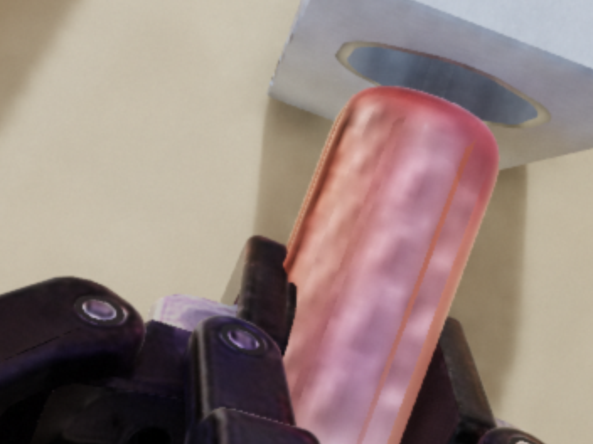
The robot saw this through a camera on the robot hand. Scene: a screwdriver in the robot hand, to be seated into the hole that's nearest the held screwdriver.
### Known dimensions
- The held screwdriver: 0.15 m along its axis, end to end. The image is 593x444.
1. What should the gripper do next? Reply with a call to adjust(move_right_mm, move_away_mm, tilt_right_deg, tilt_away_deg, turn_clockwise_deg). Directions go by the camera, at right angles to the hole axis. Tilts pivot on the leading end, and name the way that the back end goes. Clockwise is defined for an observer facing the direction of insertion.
adjust(0.4, 3.9, 1, -1, 0)
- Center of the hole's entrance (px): [439, 87]
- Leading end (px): [432, 100]
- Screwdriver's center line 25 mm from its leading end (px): [380, 239]
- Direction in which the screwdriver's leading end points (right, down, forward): [0.36, -0.93, 0.07]
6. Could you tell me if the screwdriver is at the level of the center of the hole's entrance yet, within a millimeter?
No
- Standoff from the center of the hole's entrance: 3 mm
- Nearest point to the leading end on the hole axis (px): [433, 106]
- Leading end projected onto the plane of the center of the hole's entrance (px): [439, 81]
